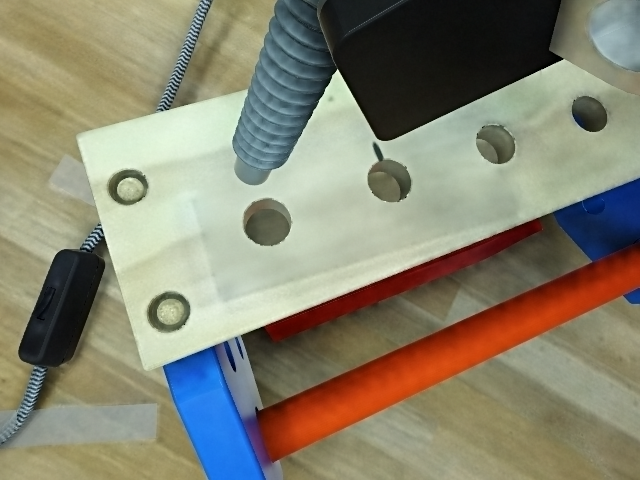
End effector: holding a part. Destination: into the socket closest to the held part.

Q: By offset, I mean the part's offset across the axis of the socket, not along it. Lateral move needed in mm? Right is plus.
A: 3.0 mm
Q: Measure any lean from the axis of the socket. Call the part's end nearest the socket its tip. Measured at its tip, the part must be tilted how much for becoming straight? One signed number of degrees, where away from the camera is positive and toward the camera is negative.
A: +12°
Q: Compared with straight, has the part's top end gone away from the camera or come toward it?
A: Away
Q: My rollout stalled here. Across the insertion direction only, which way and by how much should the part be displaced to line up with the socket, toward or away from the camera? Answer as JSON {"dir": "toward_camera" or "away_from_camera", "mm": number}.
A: {"dir": "toward_camera", "mm": 3.4}
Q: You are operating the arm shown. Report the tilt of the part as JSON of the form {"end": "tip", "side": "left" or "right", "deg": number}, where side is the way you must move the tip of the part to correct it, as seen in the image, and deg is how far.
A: {"end": "tip", "side": "right", "deg": 18}
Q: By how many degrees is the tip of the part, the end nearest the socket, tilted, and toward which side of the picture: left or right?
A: 18° to the left
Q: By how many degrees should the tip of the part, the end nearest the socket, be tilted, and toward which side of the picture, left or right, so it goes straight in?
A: 18° to the right
